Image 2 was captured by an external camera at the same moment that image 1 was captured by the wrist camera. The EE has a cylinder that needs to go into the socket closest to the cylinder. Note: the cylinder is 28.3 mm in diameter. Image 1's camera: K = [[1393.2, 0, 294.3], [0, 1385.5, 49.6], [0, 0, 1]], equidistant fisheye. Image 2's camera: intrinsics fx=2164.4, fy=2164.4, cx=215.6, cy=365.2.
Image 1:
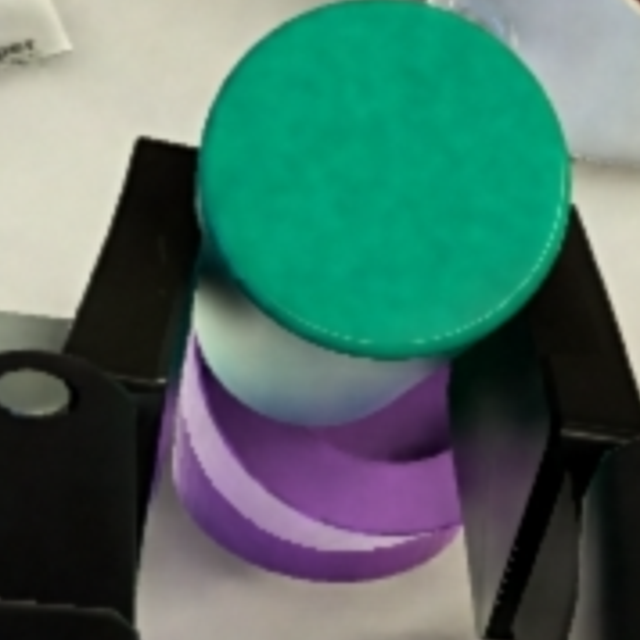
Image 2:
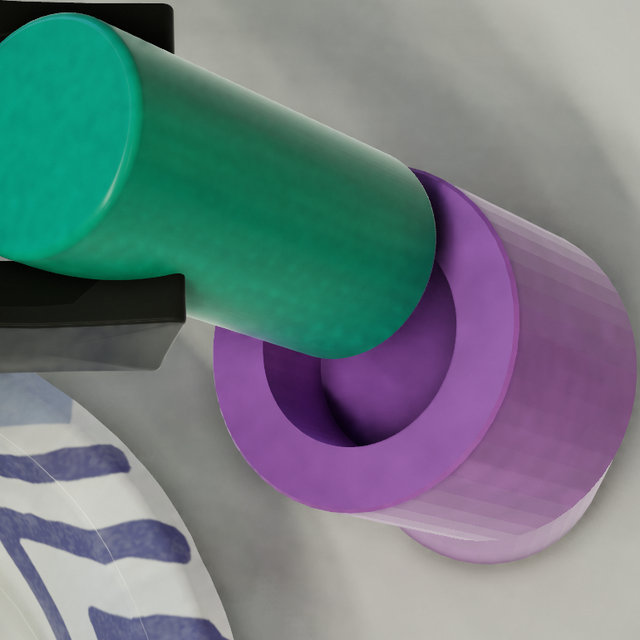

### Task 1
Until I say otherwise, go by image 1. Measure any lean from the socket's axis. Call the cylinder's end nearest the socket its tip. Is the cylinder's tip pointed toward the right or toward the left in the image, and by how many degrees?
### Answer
Toward the right, 2°

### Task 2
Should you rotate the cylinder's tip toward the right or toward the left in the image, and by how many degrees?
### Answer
Toward the left, 2°

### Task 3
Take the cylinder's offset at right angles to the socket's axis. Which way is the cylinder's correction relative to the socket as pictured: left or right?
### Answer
Right

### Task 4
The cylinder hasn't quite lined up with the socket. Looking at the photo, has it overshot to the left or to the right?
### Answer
It has overshot to the left.

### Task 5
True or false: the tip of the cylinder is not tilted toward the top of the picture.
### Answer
False

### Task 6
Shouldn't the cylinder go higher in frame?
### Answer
No

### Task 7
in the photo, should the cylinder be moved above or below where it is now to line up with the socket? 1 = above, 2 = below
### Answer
2

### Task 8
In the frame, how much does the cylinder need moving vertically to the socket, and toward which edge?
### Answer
3 mm, toward the bottom edge
